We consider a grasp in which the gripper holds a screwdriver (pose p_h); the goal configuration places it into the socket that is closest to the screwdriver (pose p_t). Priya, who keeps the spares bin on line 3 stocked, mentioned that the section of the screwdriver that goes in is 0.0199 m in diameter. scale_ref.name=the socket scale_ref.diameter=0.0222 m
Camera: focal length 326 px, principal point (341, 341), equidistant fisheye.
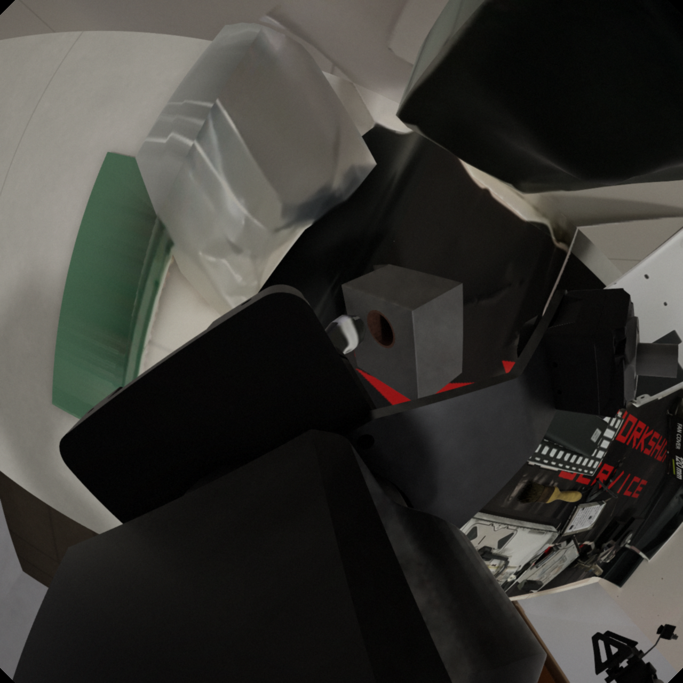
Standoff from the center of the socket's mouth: 12.5 mm
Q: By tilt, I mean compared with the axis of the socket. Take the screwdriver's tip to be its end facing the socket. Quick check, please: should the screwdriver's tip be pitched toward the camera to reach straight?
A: Yes
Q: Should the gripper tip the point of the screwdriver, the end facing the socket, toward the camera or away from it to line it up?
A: Toward the camera
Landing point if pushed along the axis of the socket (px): (373, 316)
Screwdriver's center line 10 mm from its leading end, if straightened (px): (343, 331)
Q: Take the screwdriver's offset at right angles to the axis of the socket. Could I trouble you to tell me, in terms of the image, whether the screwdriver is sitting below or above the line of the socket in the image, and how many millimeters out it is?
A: Above, 9.1 mm
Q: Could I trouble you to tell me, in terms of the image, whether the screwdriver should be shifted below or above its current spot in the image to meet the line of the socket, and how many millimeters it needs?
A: Below, 9.1 mm
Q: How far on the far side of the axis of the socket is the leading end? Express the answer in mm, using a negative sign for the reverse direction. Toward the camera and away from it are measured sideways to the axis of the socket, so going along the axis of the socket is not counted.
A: 0.6
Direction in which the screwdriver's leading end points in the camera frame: [0.68, -0.53, 0.50]
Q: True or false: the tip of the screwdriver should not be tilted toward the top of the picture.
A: True
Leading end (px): (357, 324)
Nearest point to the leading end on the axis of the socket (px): (364, 338)
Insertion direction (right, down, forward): [0.80, -0.43, 0.42]
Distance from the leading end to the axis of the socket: 9.1 mm
